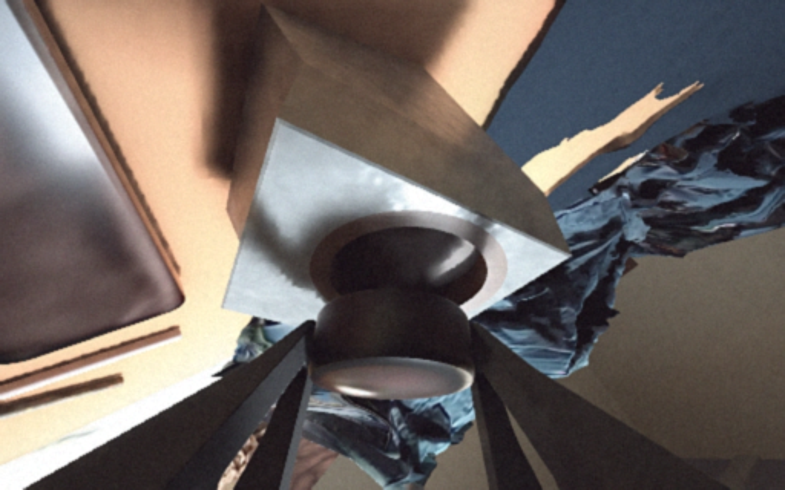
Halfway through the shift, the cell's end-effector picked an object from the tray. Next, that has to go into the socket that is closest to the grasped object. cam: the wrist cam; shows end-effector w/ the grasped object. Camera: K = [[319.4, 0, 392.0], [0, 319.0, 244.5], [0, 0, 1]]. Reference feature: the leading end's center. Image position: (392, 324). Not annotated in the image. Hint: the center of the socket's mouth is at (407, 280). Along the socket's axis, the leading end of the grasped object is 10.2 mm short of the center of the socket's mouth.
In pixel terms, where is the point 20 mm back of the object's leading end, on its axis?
(391, 382)
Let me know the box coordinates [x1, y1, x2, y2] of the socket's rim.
[329, 226, 487, 317]
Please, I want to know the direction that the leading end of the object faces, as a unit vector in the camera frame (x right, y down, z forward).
[0.02, -0.80, 0.60]
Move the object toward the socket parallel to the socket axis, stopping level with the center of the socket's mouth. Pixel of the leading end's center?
(393, 299)
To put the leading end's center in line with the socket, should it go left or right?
Right
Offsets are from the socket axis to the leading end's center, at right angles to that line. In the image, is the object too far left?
Yes
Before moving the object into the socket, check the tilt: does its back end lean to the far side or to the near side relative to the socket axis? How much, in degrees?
Far side, 3°
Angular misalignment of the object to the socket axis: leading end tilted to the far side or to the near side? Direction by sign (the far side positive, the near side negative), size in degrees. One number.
-3
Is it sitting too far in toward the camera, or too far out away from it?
Too far out away from it
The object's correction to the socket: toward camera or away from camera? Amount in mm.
Toward camera, 13.2 mm.
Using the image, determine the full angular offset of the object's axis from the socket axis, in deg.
4°
